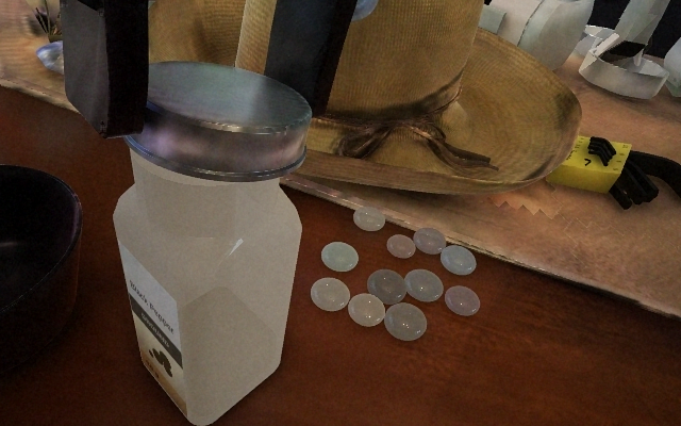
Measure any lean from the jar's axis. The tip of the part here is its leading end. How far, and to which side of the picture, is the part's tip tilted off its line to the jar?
6.4° to the left

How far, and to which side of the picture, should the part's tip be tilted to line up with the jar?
6.4° to the right

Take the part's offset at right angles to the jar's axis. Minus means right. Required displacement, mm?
2 mm

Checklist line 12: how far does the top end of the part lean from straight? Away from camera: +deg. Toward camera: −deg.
6.0°

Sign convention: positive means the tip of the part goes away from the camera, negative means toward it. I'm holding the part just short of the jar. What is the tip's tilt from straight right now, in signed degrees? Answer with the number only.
-6.0

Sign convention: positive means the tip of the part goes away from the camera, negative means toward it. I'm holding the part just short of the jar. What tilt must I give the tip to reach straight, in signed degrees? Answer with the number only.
6.0

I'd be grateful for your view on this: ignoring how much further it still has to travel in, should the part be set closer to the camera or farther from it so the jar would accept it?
farther
